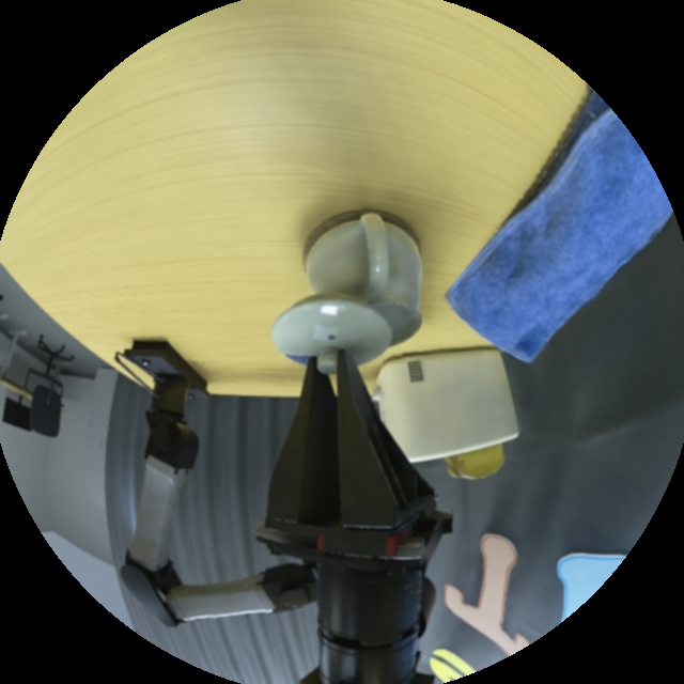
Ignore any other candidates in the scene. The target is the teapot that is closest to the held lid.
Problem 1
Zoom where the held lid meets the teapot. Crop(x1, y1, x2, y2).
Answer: crop(240, 120, 580, 460)
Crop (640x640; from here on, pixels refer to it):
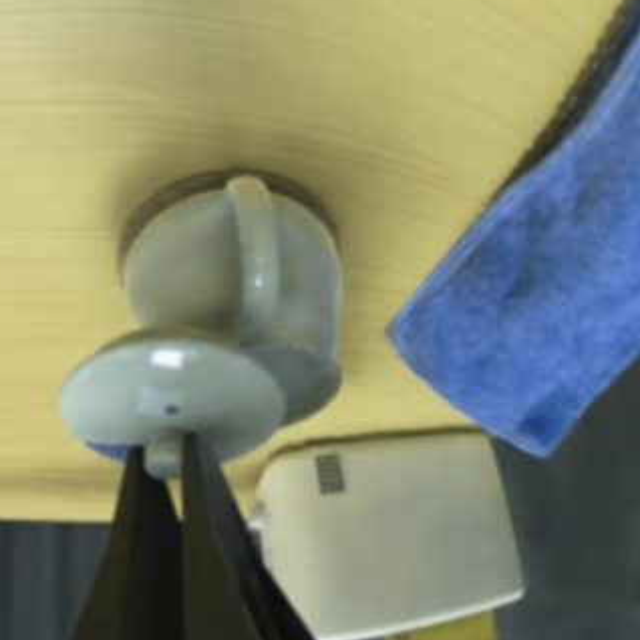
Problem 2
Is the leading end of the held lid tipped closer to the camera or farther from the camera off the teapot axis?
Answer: farther
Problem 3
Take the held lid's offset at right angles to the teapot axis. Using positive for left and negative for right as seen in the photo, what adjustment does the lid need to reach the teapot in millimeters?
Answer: -24 mm
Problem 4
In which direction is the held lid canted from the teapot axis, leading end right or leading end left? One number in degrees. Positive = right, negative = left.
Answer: 3
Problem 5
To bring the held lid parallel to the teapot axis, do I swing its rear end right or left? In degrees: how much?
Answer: 3° right
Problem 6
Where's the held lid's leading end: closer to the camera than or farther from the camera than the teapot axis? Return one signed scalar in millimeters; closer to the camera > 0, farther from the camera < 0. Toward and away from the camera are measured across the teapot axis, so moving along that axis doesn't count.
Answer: 21
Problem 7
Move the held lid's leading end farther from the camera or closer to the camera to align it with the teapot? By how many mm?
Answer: 21 mm farther
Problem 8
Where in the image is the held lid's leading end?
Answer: (172, 384)
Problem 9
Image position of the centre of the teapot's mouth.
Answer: (251, 397)
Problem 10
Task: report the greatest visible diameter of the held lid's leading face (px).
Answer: 175
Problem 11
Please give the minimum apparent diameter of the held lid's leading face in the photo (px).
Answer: 108
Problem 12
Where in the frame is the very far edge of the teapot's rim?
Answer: (249, 433)
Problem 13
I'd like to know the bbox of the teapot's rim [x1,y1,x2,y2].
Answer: [164, 346, 335, 433]
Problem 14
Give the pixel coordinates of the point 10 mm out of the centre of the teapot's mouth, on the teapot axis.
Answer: (255, 423)
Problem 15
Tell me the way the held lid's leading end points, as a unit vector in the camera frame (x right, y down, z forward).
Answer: [0.00, -0.84, 0.54]
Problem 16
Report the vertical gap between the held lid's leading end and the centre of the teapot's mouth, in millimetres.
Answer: 5
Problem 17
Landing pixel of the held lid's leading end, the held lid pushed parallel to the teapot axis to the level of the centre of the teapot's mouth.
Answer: (172, 371)
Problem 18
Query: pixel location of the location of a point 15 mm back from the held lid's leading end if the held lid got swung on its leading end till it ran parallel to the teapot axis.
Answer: (175, 431)
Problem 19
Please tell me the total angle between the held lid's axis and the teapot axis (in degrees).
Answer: 7
